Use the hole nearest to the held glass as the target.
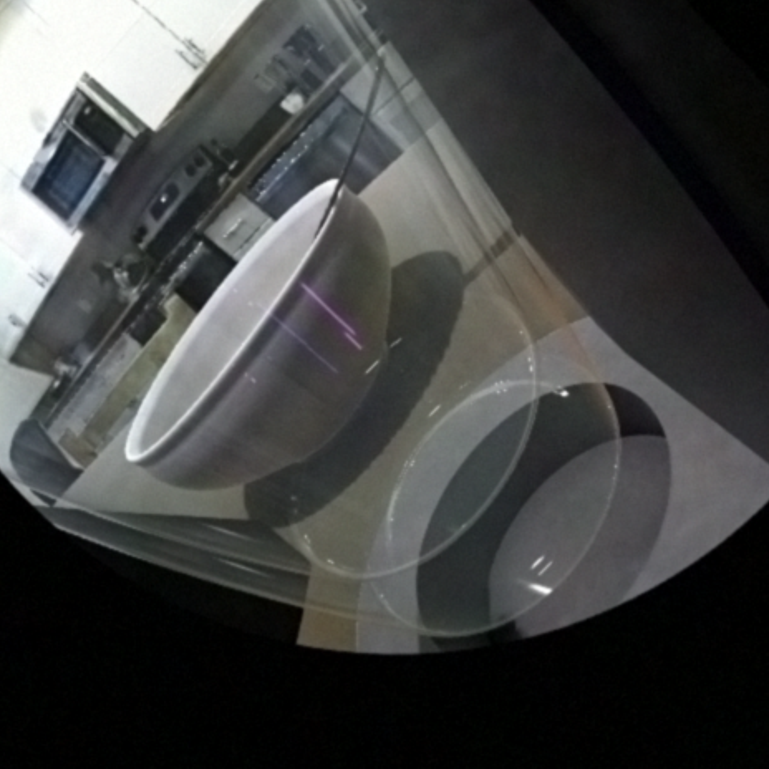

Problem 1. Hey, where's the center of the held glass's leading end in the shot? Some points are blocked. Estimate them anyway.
(482, 488)

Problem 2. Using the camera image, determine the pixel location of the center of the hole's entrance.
(529, 516)

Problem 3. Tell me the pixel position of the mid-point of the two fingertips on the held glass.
(414, 431)

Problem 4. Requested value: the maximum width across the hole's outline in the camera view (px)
322

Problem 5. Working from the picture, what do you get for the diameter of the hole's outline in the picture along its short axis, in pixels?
209

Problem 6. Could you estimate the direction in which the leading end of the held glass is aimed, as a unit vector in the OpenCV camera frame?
[0.62, 0.61, 0.50]

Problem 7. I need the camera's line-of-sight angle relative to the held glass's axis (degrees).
47

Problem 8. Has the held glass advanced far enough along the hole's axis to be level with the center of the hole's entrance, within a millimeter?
no

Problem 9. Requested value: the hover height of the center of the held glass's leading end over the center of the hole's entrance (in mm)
15.2

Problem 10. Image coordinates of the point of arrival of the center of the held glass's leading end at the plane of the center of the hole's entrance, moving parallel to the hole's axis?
(542, 529)

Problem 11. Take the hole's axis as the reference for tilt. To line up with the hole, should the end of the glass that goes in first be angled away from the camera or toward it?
toward

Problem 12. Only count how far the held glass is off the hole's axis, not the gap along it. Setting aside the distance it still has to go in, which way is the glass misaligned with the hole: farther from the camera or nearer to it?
Nearer

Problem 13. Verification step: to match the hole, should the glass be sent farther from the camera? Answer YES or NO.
YES

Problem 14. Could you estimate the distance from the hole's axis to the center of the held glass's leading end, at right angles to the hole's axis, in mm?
4.9
